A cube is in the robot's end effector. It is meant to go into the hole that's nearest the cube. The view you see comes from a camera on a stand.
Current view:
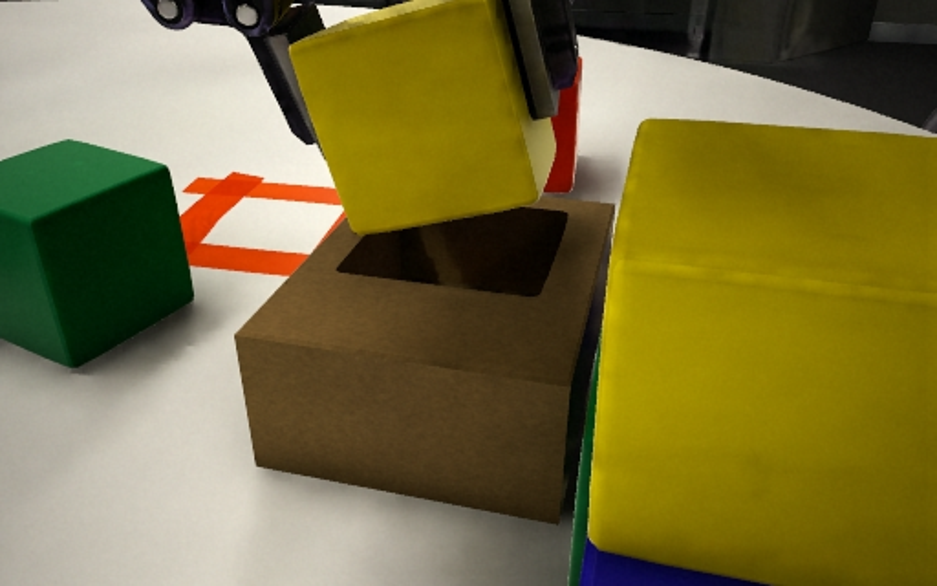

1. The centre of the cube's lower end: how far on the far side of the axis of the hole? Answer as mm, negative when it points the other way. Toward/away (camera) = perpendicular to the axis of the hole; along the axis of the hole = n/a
0.7
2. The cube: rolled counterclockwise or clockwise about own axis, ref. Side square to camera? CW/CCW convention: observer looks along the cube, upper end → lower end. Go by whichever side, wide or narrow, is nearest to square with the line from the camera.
Clockwise
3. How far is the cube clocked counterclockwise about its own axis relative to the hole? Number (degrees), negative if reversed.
4
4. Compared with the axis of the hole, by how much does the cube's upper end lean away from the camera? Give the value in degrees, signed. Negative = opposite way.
6
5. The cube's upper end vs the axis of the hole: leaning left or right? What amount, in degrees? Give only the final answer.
14° left
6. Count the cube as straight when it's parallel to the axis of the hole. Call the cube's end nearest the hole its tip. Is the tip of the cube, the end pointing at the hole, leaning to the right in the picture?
Yes
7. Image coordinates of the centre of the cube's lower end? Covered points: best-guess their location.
(462, 191)
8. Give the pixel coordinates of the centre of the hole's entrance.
(461, 239)
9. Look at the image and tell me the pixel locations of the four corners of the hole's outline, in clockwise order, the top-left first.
(400, 193), (571, 212), (540, 299), (333, 271)
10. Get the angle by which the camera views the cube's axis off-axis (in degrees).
74
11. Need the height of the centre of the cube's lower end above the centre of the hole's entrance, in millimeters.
14.4
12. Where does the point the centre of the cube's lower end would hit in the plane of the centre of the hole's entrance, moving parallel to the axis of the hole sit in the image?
(462, 238)
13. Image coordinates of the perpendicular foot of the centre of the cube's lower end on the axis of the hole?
(461, 192)
